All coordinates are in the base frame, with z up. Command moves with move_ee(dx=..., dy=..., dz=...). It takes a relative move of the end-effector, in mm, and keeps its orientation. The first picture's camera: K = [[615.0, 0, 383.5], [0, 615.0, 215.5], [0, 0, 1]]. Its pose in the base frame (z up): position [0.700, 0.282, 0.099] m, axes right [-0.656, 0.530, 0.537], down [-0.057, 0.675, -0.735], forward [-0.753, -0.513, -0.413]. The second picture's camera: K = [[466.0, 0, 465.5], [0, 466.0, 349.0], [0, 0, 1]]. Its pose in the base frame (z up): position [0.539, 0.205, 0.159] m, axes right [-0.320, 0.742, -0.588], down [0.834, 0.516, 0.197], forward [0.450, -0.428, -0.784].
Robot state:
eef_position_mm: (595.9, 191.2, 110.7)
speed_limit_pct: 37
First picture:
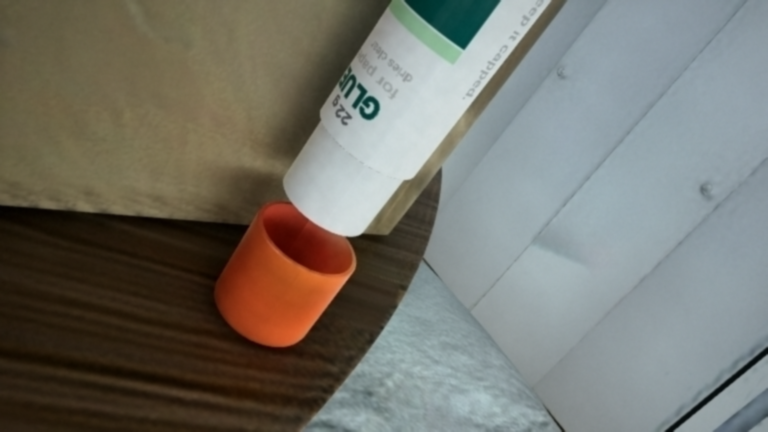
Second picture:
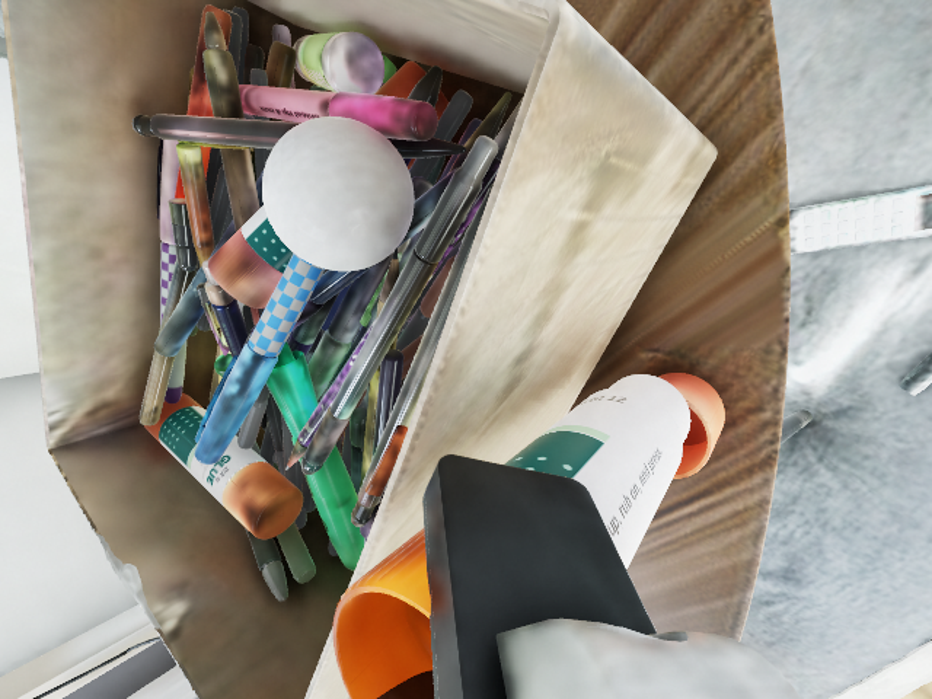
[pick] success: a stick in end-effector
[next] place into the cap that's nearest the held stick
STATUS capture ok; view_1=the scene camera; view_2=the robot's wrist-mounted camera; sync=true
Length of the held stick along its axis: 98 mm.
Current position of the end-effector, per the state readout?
(595.9, 191.2, 110.7)
